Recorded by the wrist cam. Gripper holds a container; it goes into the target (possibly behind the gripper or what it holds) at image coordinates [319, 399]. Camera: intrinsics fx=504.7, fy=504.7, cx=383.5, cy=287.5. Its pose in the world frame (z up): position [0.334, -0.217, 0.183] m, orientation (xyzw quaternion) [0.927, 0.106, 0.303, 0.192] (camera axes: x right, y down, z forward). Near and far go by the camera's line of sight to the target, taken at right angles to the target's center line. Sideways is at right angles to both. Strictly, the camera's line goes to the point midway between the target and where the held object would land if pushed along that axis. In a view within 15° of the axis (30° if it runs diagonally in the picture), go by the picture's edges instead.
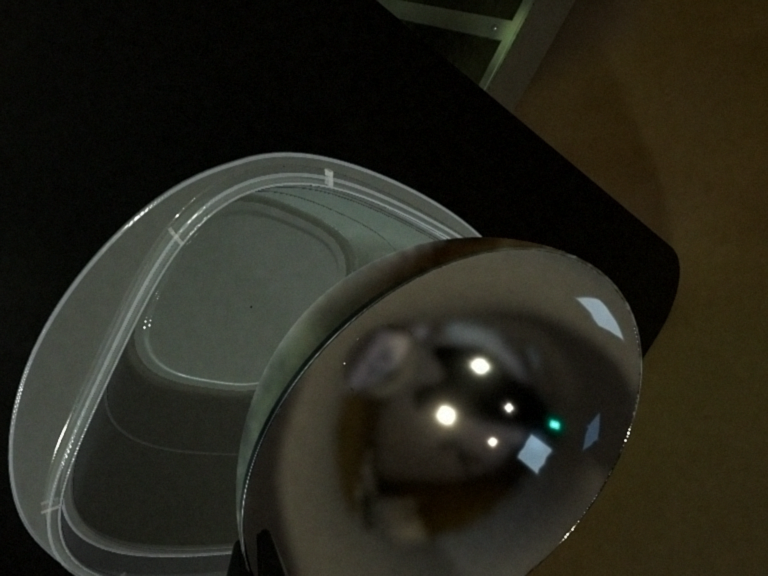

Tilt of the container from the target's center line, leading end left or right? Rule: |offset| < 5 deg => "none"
none

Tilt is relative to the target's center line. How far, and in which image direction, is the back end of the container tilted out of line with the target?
3° to the left

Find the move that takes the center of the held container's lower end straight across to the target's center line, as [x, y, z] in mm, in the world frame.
[-18.8, -18.3, 0.0]

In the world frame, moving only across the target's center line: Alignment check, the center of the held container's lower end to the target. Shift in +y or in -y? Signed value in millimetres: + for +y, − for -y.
-18.3

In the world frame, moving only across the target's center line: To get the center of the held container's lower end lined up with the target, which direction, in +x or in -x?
-x

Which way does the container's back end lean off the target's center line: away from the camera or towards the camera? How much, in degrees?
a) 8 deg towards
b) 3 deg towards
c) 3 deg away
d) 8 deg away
a

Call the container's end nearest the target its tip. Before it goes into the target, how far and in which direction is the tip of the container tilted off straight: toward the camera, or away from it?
8° away from the camera

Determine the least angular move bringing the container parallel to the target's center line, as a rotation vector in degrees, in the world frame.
[3, 8, 0]
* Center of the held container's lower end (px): (381, 361)
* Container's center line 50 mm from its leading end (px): (454, 443)
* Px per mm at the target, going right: 2.8
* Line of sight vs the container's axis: 39 deg
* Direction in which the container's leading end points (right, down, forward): [-0.42, -0.35, 0.84]
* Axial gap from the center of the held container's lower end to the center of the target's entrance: 3.6 mm
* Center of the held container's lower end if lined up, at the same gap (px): (323, 405)
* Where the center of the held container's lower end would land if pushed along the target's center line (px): (376, 355)
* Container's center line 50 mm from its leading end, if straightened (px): (469, 450)
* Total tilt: 9 deg
